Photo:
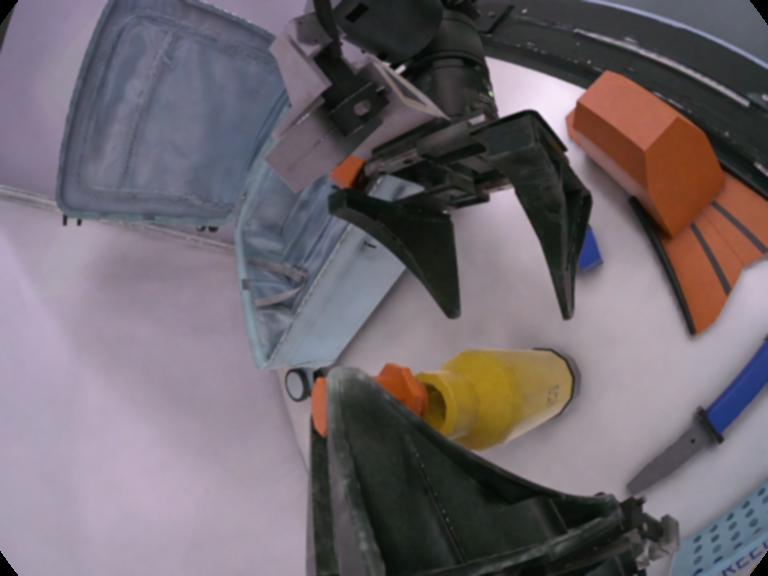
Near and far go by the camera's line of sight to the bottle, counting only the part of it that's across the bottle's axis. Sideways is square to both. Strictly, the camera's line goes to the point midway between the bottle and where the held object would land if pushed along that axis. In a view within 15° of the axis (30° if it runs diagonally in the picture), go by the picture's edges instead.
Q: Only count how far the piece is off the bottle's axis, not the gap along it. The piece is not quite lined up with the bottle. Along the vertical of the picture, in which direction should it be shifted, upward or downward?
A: Downward

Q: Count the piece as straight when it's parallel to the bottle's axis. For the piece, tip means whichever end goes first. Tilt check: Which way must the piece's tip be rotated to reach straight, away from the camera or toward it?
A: The tip must be rotated 13.9° away from the camera.

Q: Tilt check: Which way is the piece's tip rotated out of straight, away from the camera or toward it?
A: The tip is rotated 13.9° toward the camera.
